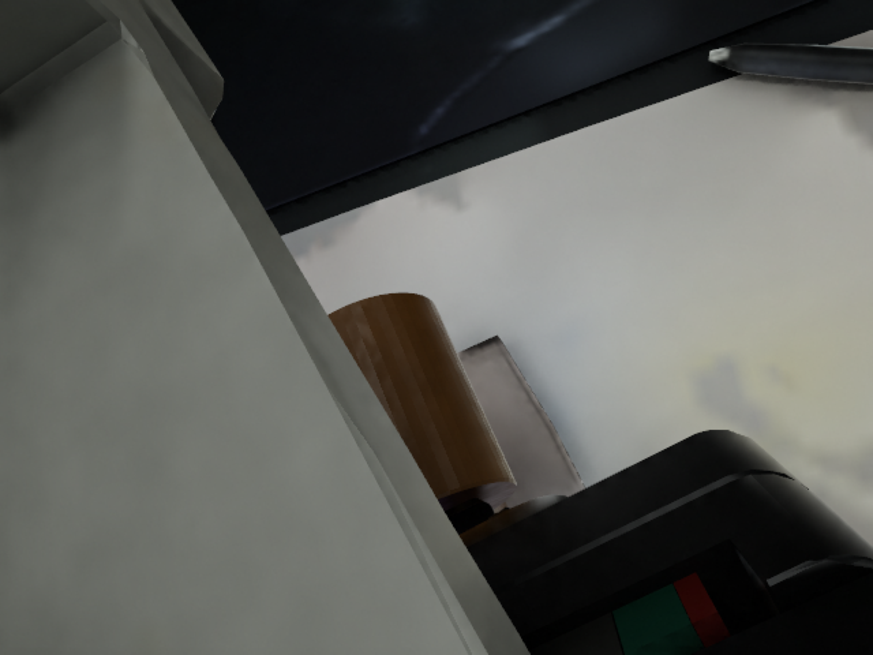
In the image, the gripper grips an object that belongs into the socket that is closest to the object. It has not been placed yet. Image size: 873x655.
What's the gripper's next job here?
Tilt the object's rear end 3° toward the camera, pivoting on its leading end. Twist it 9° counterclockwise, as seen from its rear end. Shift the object 3.6 mm left and 1.9 mm away from the camera. Then push it straight in.
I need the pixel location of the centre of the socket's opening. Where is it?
[438, 520]
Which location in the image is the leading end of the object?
[456, 513]
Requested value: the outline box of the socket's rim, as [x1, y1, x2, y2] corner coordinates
[387, 496, 486, 542]
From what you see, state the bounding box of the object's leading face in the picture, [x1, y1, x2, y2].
[423, 497, 488, 529]
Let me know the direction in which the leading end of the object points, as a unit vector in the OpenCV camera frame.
[-0.40, -0.84, 0.38]
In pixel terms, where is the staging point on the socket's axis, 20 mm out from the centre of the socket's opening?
[481, 629]
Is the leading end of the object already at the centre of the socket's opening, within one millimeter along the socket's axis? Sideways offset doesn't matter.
yes
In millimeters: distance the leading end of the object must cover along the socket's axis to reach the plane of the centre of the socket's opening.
0.6 mm
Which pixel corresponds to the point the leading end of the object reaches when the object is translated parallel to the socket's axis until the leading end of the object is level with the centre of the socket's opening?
[455, 510]
